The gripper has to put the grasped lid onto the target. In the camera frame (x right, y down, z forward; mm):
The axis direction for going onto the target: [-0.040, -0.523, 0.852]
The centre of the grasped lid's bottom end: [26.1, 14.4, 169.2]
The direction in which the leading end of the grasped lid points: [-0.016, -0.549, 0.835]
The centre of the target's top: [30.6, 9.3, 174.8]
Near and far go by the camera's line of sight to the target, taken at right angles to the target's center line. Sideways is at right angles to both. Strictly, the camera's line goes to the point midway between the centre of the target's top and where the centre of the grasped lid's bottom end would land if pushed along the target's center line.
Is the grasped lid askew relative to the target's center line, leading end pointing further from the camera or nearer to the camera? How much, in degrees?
1.3° nearer

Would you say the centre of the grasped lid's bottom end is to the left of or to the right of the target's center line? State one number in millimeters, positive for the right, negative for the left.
-4.9

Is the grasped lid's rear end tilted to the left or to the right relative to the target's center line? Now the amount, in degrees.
1.8° left
